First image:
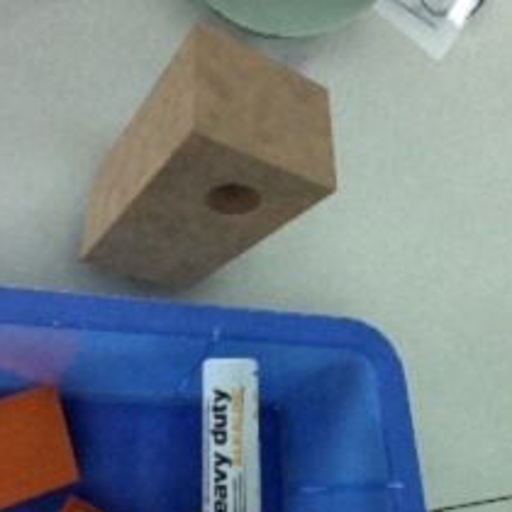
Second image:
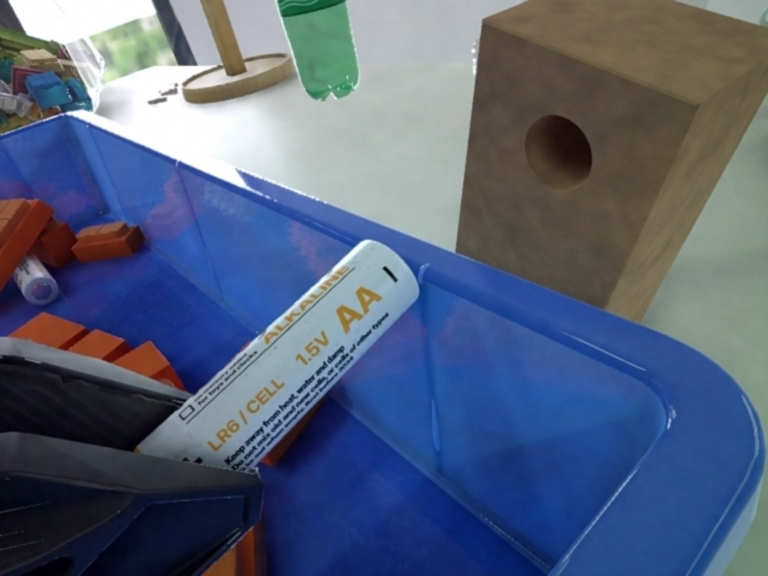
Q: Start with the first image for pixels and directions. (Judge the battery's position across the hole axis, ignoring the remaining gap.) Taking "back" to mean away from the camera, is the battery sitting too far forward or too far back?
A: too far back
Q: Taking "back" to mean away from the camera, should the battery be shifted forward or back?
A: forward
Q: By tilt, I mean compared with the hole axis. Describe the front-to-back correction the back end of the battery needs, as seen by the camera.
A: Leaning toward the camera
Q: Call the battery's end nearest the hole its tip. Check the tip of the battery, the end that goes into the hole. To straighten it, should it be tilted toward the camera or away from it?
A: Away from it
